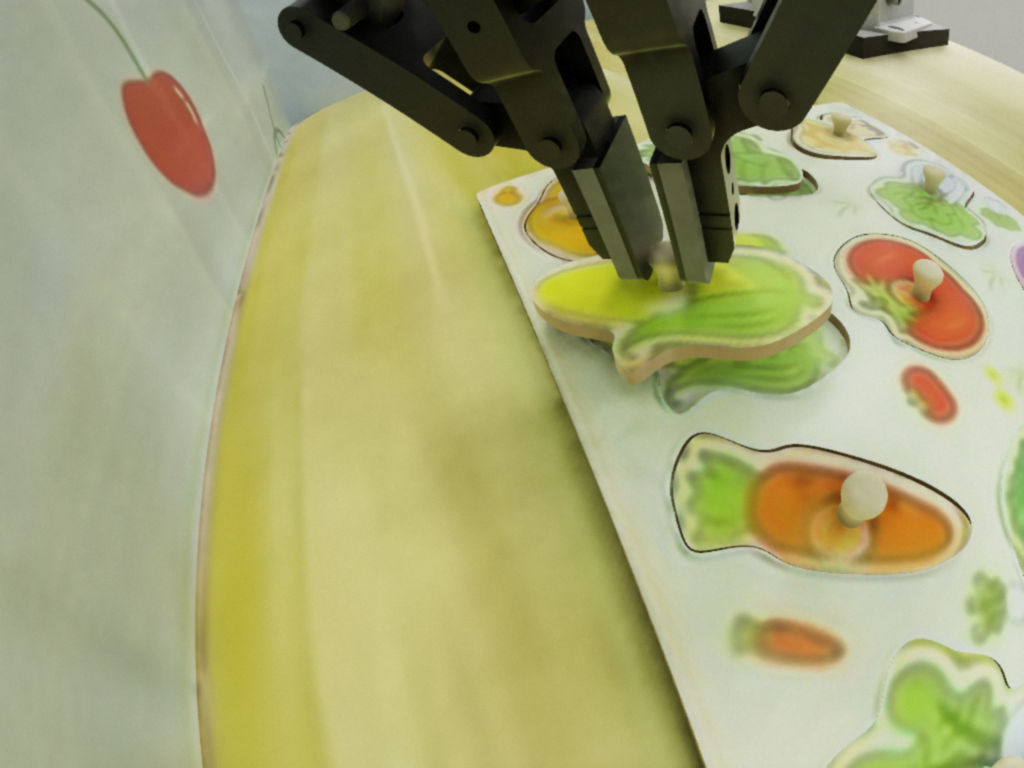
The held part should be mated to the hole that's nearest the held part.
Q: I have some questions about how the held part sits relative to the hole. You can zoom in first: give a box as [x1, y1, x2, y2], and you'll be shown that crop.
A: [480, 80, 1000, 600]
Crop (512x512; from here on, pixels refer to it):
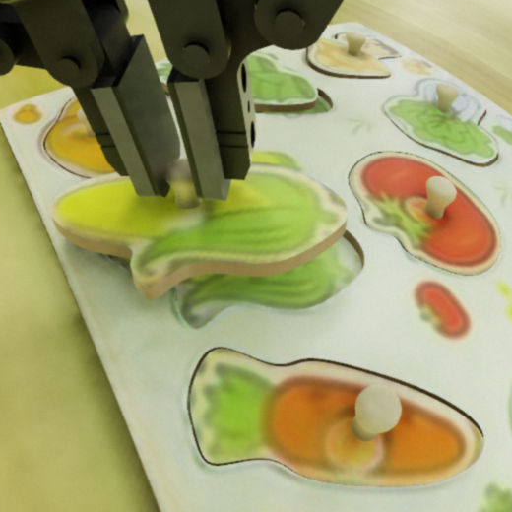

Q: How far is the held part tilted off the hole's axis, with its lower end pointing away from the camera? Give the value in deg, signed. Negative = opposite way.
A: -5

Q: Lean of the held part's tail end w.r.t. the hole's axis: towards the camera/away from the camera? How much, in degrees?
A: 5° away

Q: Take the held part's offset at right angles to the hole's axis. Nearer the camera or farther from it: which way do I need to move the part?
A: Farther from it.

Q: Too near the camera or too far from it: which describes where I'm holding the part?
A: Too near the camera.

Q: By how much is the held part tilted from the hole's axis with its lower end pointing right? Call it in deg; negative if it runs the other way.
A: 5

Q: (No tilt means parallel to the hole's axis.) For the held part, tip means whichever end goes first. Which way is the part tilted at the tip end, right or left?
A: Right
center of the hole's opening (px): (230, 244)
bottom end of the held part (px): (195, 219)
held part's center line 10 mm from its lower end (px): (191, 187)
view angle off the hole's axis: 45°
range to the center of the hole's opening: 14.7 cm
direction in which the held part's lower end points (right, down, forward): [0.29, 0.70, 0.65]
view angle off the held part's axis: 54°

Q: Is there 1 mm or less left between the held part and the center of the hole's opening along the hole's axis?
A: no
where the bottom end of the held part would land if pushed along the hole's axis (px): (195, 254)
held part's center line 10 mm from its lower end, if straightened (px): (194, 190)
